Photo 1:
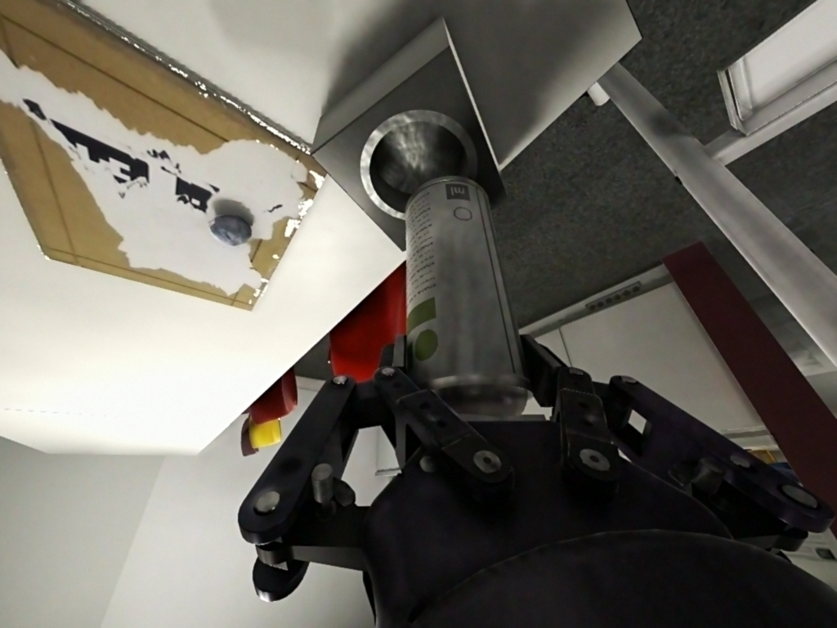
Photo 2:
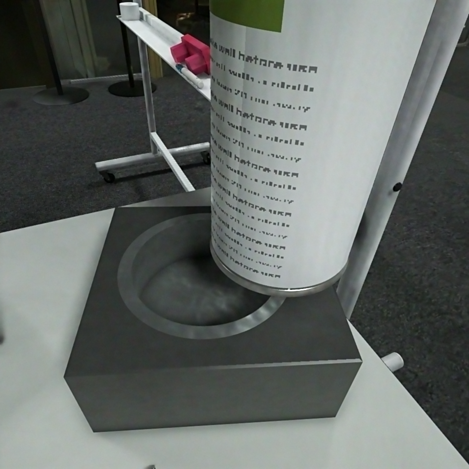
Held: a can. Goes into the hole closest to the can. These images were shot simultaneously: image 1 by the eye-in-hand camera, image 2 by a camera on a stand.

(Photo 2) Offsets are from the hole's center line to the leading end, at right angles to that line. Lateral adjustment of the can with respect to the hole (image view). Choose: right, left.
Left

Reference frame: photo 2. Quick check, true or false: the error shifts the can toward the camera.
False

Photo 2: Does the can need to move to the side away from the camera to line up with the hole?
No
